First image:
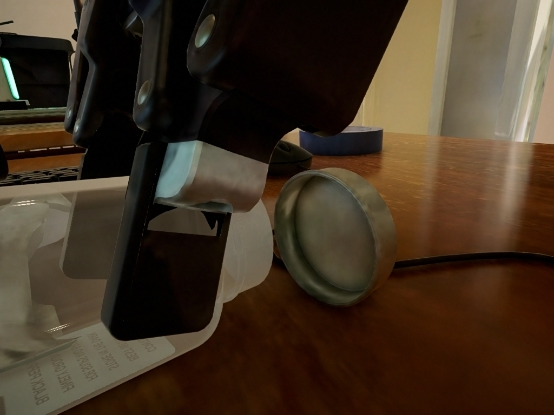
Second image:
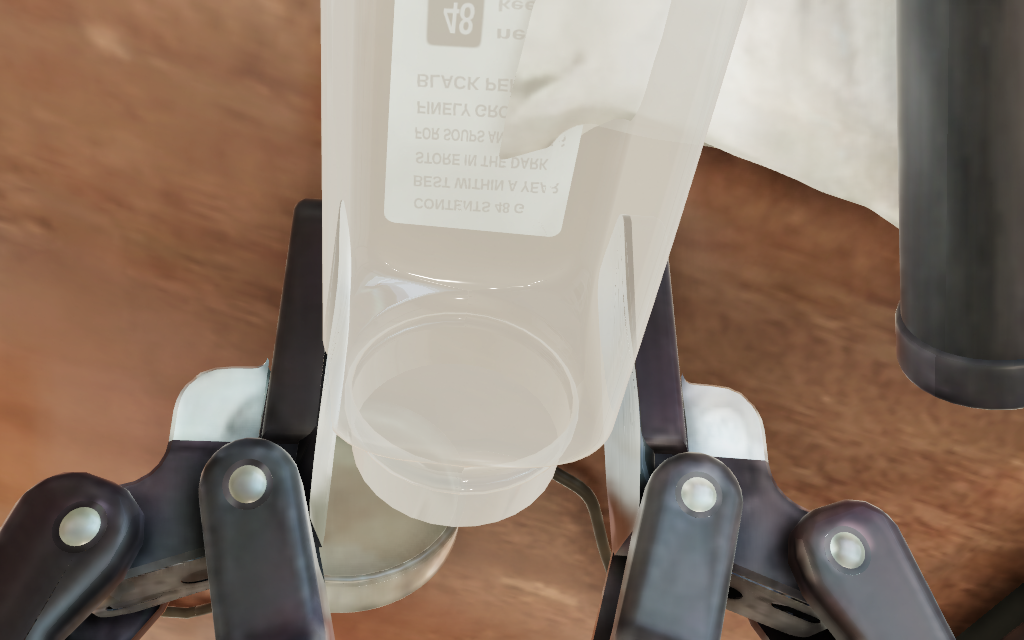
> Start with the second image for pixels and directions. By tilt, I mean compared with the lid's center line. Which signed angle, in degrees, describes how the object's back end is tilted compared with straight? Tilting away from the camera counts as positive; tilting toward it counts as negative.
-4°
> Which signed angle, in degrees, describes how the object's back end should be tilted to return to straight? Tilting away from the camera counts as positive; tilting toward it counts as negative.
+4°
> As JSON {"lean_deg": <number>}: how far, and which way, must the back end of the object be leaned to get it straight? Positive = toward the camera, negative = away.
{"lean_deg": -4}
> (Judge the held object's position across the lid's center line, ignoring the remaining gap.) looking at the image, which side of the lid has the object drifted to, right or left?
right
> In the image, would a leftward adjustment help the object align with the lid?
Yes
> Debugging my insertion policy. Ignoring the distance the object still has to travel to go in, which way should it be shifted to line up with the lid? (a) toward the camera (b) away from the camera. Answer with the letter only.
b
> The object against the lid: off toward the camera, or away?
toward the camera
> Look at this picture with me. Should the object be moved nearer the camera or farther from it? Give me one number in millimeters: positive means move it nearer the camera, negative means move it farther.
-4 mm
